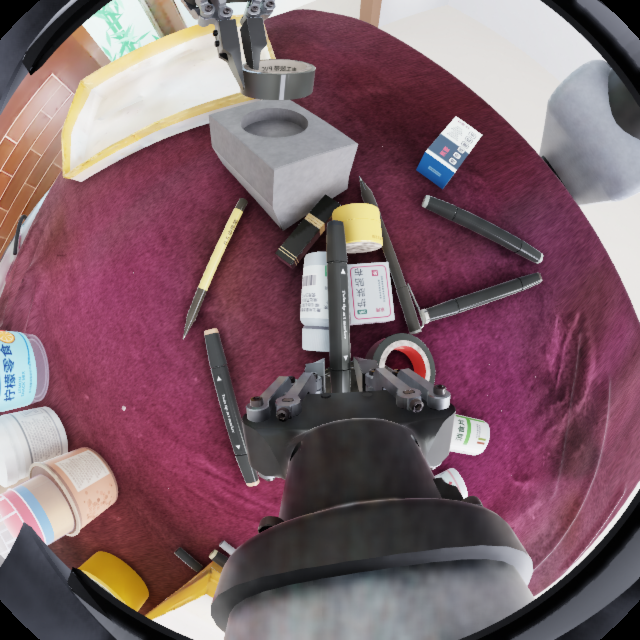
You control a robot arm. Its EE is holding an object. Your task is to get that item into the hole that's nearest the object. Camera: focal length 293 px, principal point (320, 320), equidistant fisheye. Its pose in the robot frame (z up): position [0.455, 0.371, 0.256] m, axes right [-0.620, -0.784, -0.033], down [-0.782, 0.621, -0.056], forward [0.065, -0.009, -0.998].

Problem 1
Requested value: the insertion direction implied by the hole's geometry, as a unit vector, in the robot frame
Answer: [-0.17, 0.36, -0.92]
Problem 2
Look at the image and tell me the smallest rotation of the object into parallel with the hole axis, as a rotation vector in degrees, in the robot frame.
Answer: [-1, -3, -1]
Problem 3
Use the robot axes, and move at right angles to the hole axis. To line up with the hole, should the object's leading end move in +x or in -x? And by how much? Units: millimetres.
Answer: 1 mm -x
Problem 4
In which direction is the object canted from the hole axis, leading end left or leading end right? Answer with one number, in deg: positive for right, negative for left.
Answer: 1
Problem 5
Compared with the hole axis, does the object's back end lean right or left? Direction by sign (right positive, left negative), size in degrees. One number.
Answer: -1
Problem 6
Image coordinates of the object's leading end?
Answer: (276, 89)
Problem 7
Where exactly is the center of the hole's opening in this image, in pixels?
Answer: (274, 121)
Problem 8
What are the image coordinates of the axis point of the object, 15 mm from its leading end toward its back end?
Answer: (277, 72)
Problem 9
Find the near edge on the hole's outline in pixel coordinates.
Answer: (273, 137)
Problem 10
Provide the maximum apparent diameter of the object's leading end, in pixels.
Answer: 72
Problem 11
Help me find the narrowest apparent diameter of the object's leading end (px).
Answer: 20
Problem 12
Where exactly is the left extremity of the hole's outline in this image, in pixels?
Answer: (240, 121)
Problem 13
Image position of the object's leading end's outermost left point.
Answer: (240, 90)
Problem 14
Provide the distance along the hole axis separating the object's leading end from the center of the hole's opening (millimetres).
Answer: 31
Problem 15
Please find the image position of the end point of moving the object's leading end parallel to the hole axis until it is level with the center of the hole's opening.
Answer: (274, 120)
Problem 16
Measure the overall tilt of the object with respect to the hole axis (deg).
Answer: 4
